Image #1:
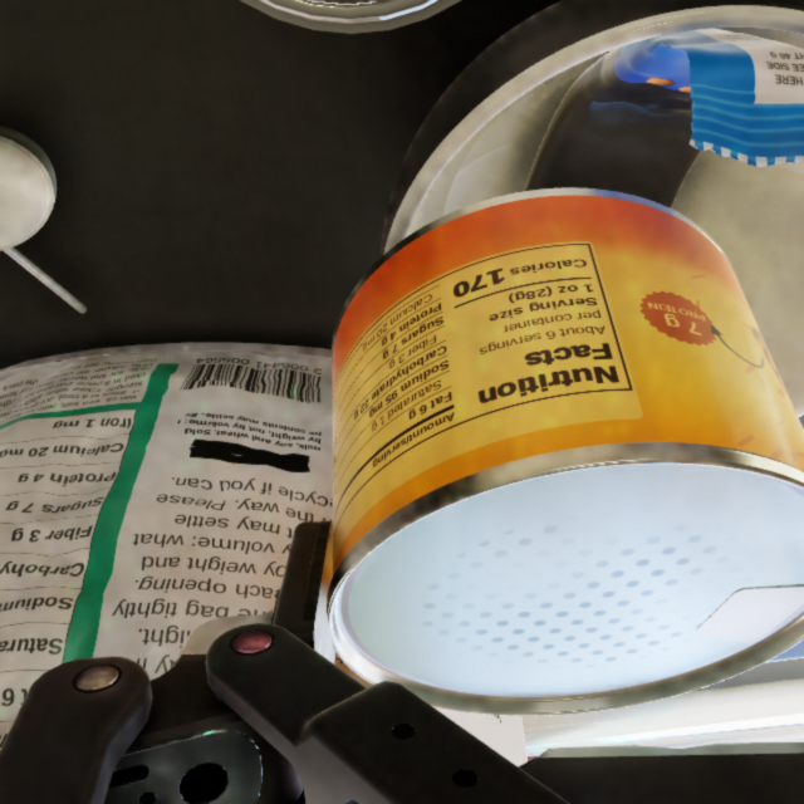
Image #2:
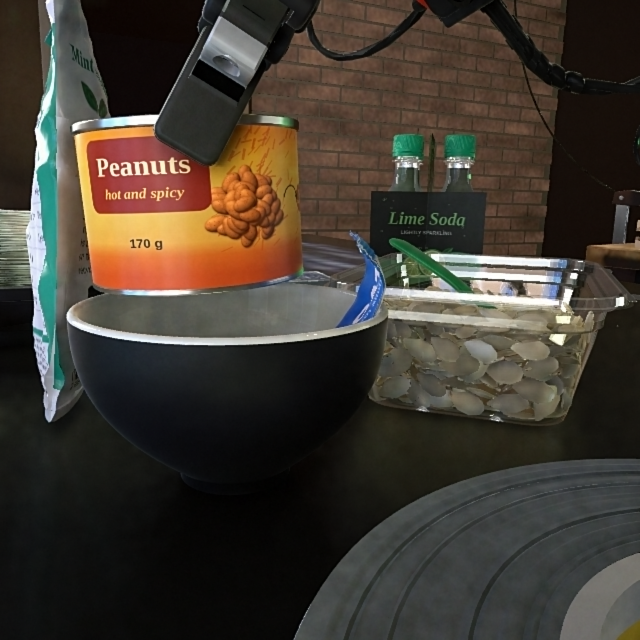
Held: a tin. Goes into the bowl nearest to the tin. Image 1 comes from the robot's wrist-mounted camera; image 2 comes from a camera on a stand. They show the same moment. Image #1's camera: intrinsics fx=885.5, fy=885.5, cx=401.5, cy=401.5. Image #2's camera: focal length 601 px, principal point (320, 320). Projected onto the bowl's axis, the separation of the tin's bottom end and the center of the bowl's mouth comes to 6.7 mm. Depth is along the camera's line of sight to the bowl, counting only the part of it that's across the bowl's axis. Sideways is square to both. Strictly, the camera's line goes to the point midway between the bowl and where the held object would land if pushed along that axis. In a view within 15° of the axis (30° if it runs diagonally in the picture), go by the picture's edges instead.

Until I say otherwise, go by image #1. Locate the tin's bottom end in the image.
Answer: (533, 354)
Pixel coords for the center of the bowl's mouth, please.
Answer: (661, 294)
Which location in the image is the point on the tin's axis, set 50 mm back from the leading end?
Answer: (577, 566)
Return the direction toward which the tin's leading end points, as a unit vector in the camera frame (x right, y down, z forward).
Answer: [-0.05, -0.76, 0.65]
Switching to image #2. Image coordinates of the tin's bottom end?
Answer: (201, 276)
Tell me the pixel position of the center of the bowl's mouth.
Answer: (233, 303)
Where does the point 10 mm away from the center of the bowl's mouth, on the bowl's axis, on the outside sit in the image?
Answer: (232, 276)
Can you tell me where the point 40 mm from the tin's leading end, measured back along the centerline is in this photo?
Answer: (192, 176)
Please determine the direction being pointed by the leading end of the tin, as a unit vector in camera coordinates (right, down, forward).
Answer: [0.04, 0.97, 0.23]
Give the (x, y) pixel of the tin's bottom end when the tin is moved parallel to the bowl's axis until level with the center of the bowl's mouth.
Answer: (201, 292)
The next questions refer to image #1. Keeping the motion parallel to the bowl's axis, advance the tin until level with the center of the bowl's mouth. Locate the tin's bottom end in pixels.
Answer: (529, 333)
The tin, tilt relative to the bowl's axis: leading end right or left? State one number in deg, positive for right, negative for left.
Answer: 1
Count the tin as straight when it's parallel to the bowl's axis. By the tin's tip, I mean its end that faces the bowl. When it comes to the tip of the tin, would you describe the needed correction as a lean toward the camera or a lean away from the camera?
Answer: Away
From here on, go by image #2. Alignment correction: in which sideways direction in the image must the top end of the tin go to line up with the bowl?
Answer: Right
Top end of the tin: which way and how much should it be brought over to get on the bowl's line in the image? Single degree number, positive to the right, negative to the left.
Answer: 3°
